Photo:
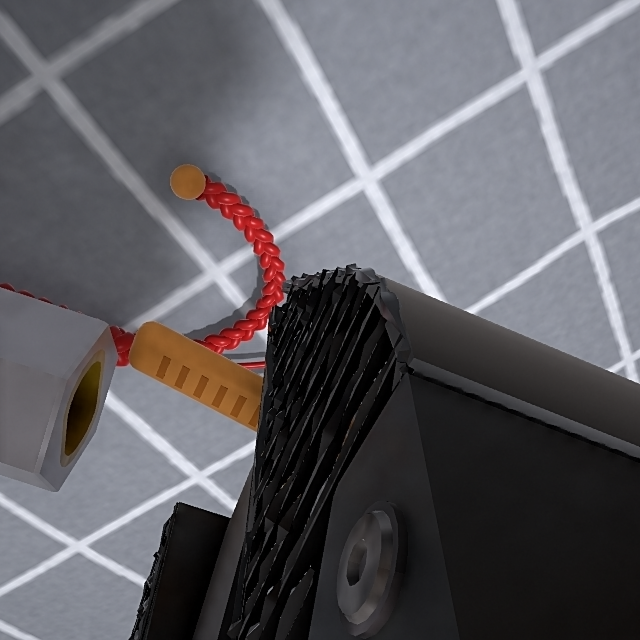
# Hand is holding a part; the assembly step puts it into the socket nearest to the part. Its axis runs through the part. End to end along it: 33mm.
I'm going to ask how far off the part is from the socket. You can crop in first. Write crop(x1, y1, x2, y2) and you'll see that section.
crop(0, 150, 360, 510)
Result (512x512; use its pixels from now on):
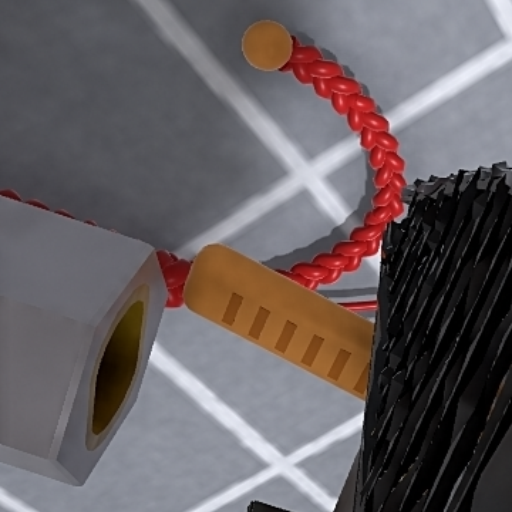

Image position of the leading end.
(191, 269)

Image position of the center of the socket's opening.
(118, 368)

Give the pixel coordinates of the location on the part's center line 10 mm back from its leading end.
(292, 322)

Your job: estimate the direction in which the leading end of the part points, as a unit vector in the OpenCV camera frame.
[-0.88, -0.47, -0.04]

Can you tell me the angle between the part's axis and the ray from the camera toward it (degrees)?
80

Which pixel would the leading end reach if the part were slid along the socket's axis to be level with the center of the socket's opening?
(167, 262)

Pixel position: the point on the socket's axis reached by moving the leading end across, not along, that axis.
(143, 376)

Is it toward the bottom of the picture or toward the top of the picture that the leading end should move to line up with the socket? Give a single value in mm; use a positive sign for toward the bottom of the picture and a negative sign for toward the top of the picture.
9.9

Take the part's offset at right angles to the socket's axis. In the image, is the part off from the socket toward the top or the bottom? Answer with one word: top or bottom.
top

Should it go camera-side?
Yes.

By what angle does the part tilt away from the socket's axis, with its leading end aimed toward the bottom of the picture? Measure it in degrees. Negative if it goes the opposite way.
-9

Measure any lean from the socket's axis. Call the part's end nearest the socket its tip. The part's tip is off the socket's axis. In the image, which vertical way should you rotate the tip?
Down

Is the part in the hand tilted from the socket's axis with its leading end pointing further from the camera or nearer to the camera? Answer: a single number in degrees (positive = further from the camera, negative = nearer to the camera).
-3

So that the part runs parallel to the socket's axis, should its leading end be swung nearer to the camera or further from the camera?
further
